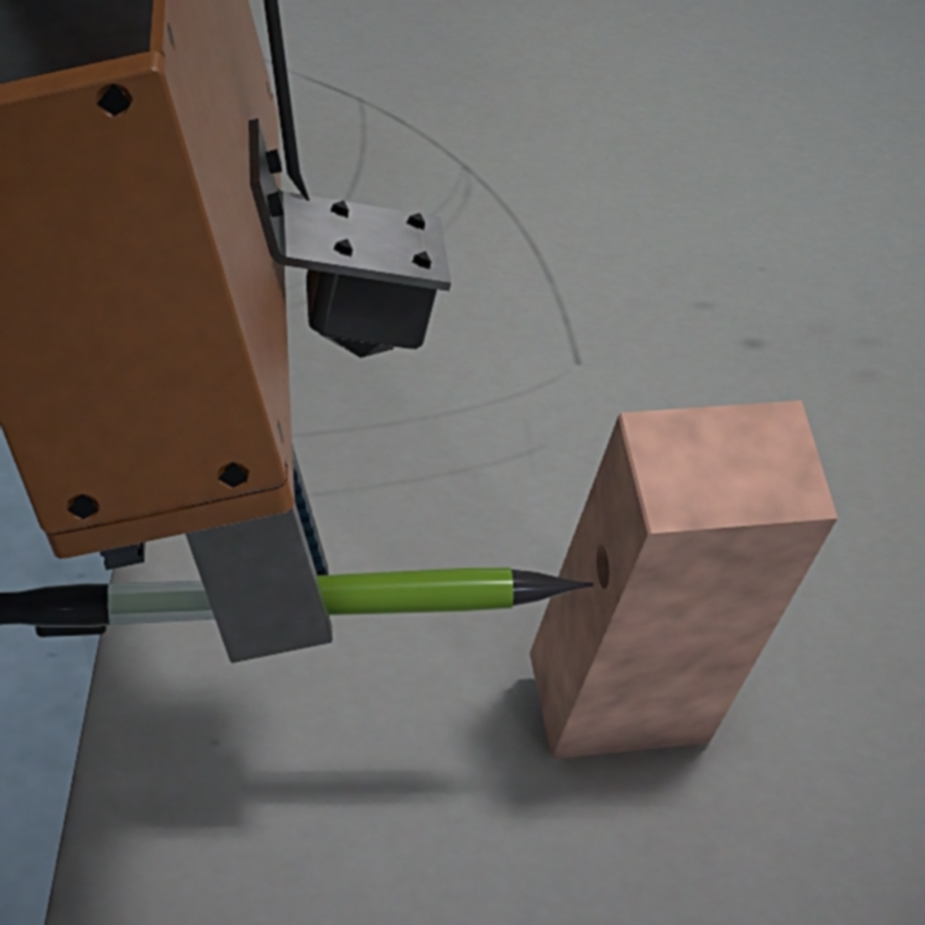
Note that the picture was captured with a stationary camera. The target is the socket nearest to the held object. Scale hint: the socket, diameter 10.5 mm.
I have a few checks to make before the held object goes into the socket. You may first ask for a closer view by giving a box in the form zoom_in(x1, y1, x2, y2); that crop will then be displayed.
zoom_in(440, 470, 650, 680)
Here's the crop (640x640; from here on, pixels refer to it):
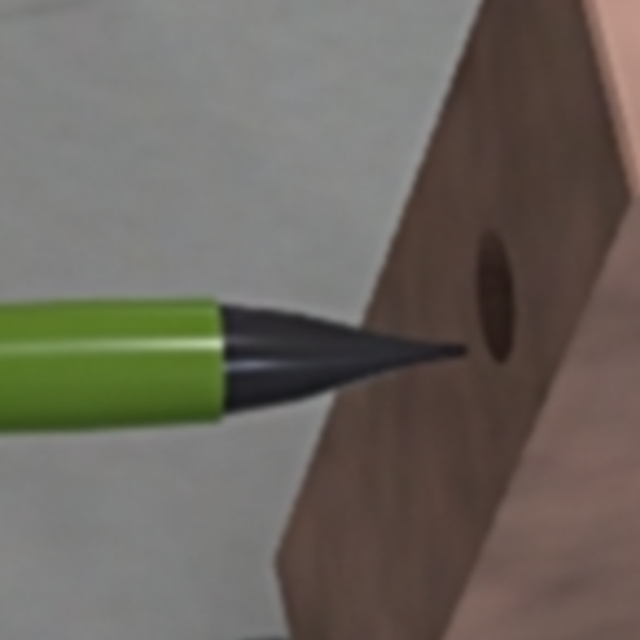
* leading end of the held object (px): (466, 350)
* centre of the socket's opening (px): (495, 296)
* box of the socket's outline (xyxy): [476, 227, 515, 364]
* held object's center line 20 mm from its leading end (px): (204, 361)
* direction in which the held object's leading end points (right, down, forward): [1.00, -0.04, 0.09]
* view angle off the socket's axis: 74°
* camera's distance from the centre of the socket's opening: 50.0 cm
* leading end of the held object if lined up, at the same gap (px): (440, 300)
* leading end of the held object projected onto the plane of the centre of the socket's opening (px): (522, 345)
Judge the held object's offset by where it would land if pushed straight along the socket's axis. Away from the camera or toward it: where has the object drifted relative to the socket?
Toward it
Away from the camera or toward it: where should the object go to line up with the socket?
Away from it
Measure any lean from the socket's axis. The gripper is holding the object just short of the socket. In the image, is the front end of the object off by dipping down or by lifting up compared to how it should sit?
down
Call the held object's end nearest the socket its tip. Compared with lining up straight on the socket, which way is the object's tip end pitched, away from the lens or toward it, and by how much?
Toward the lens, 7°
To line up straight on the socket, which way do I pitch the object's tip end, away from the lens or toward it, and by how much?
Away from the lens, 7°
